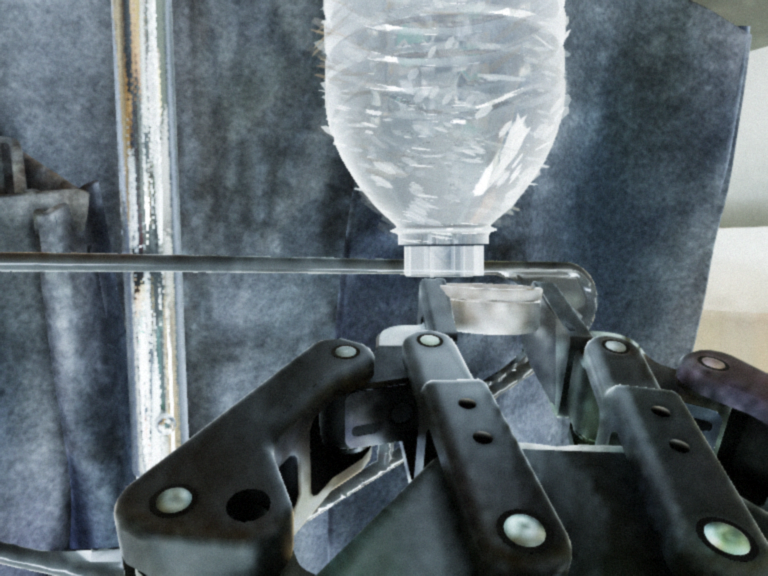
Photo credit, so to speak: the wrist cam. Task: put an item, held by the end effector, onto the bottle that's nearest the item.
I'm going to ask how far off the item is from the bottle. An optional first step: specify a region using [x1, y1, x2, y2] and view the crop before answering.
[340, 90, 640, 390]
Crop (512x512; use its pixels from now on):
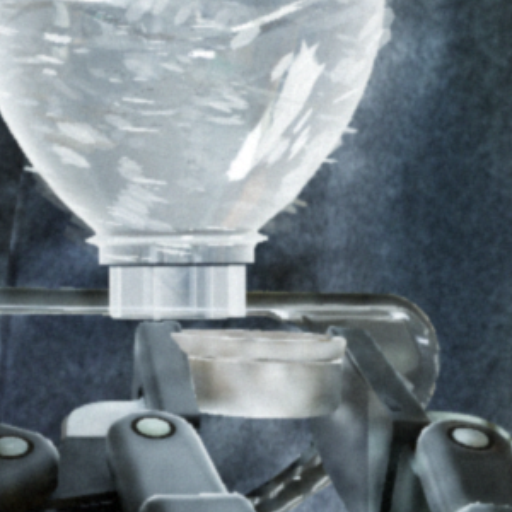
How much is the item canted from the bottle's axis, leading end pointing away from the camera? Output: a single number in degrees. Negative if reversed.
1.1
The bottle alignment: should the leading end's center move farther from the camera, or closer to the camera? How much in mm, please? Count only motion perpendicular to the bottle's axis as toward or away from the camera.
Hard to tell from this view: somewhere between 14.0 mm closer and 4.0 mm farther. A closer look or another angle would help.
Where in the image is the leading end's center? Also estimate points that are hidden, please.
(255, 334)
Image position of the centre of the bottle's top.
(176, 315)
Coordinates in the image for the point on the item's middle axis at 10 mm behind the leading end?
(253, 395)
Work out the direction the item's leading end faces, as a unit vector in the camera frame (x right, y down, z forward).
[0.03, -1.00, -0.06]
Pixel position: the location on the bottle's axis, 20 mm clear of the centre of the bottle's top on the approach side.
(176, 434)
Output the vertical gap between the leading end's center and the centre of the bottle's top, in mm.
3.1 mm
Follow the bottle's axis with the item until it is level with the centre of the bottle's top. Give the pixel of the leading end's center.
(255, 315)
